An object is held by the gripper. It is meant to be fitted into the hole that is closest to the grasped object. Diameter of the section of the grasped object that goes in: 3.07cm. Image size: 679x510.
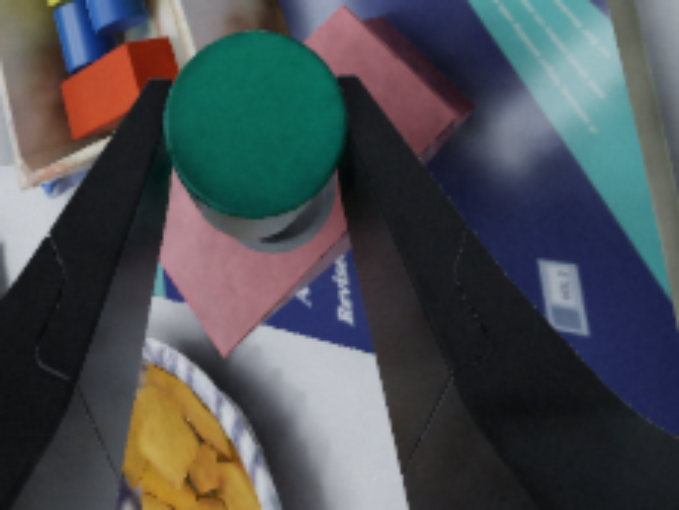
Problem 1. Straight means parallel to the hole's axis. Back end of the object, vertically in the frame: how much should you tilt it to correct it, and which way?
8°, down
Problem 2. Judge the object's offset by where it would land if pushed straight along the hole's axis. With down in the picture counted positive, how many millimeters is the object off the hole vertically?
-1.7 mm
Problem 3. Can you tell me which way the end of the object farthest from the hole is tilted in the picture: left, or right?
Right
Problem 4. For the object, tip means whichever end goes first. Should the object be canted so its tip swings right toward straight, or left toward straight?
Right
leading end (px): (250, 171)
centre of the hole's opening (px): (271, 180)
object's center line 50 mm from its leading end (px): (250, 121)
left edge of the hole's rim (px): (217, 180)
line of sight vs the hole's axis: 10°
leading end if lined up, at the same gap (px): (253, 178)
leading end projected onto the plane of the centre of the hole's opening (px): (269, 174)
